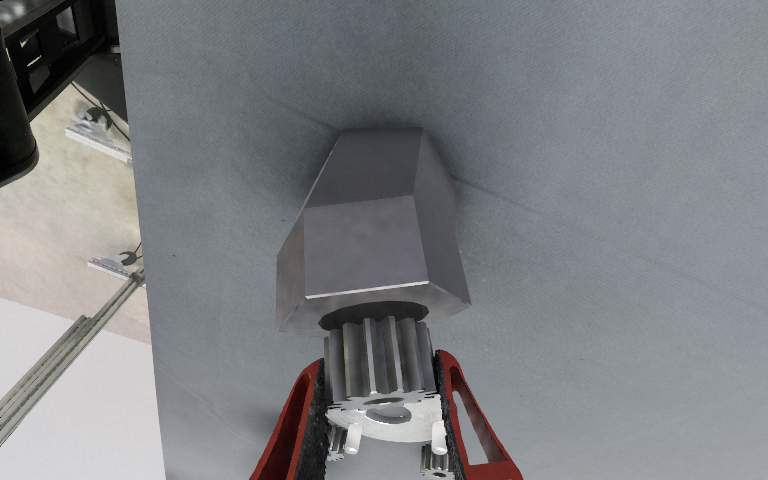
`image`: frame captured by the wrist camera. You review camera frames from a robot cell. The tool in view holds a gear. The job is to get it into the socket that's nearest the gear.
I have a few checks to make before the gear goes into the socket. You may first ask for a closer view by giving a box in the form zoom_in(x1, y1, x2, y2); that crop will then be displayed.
zoom_in(310, 260, 490, 440)
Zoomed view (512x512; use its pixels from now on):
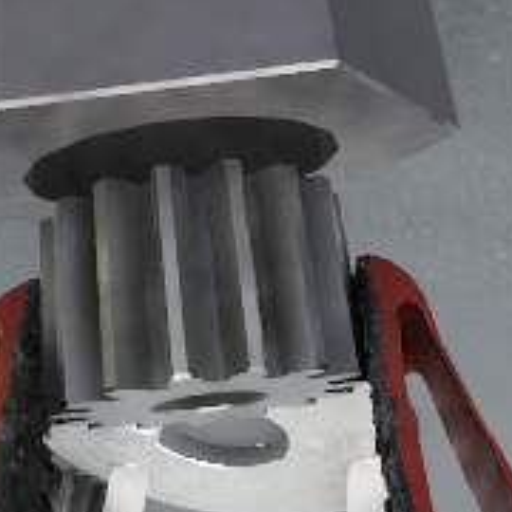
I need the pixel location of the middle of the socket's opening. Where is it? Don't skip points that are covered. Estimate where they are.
[182, 168]
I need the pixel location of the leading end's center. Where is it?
[189, 212]
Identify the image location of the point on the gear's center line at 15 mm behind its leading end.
[200, 320]
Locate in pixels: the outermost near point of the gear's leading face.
[184, 161]
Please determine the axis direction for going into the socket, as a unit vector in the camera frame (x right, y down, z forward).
[-0.12, -0.88, 0.46]
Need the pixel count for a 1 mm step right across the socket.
7.2
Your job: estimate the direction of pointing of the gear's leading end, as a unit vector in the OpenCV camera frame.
[-0.11, -0.85, 0.52]
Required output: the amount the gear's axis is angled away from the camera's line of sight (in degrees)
73.0
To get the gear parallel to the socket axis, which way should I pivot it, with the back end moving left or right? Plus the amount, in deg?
0.3 degrees right
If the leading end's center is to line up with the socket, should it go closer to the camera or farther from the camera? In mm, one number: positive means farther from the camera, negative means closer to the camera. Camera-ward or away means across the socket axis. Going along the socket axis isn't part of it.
-6.8
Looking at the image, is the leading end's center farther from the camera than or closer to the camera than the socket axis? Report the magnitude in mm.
6.8 mm farther
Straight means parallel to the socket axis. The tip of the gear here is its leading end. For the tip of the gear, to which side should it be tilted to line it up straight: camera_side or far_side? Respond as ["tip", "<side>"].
["tip", "camera_side"]
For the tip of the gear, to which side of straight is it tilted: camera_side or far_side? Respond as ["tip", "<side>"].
["tip", "far_side"]
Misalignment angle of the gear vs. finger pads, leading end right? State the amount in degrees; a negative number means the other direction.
-0.2
